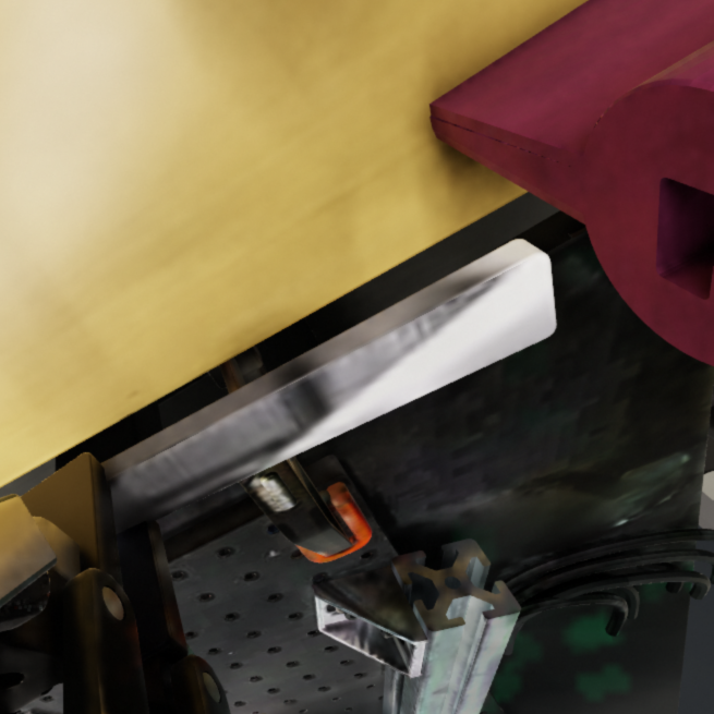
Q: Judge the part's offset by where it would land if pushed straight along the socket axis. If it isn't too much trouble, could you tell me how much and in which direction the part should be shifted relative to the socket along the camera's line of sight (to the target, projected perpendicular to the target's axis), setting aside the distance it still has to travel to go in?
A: 4 mm away from the camera
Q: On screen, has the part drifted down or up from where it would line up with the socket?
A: Up
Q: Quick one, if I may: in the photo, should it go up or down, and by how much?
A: Down, 4 mm
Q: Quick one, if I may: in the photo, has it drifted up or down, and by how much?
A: Up, 4 mm
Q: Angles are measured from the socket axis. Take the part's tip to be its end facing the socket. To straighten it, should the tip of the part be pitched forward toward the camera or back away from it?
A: The tip should be pitched back away from the camera.
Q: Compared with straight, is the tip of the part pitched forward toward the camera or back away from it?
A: The tip is pitched forward toward the camera.
